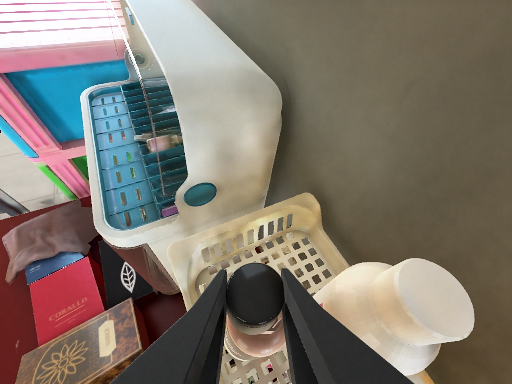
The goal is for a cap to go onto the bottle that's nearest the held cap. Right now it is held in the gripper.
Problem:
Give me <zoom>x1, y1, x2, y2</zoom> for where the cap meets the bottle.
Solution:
<zoom>210, 264, 330, 384</zoom>
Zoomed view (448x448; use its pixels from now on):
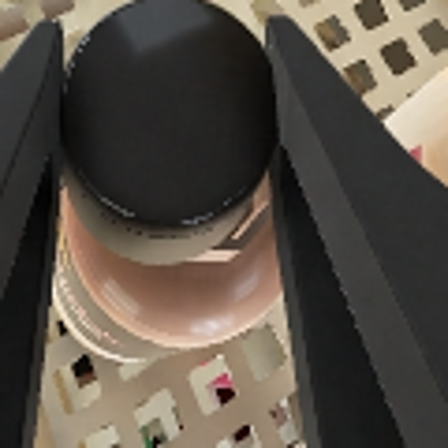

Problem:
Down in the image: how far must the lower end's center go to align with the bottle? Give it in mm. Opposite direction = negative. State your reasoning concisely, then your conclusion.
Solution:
Lower end at [160, 148], bottle at [210, 166]
Gap along the axis ≈ 8.6 mm
Pushed straight on, it lands at [155, 160]
Its miss has a component of 4.5 px up in the image
Scale that way ≈ 7.83 px/mm
Offset = 4.5 / 7.83 = 0.6 mm
Answer: 0.6

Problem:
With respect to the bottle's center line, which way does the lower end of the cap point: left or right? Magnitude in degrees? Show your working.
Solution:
Lower end at [160, 148]
10 mm back along its center line: [161, 125]
If it were straight, that would be at [167, 132]
The difference has a component of 5.6 px left
At about 8.02 px/mm, that's 5.6 / 8.02 = 0.7 mm
Its top leans asin(0.7 / 10) = 4° that way, so its lower end points right
Answer: 4 degrees right

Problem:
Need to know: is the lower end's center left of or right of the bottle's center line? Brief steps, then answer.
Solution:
Lower end at [160, 148], bottle at [210, 166]
Gap along the axis ≈ 8.6 mm
Pushed straight on, it lands at [155, 160]
Its miss has a component of 54.5 px left
Scale that way ≈ 7.01 px/mm
Offset = 54.5 / 7.01 = 7.8 mm
Answer: left

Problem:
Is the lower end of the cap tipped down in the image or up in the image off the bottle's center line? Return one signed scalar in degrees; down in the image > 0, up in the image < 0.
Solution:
4

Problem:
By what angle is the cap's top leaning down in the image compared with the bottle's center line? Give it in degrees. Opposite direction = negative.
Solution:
-4
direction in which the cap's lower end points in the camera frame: [-0.02, 0.66, 0.75]
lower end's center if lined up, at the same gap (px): [218, 154]
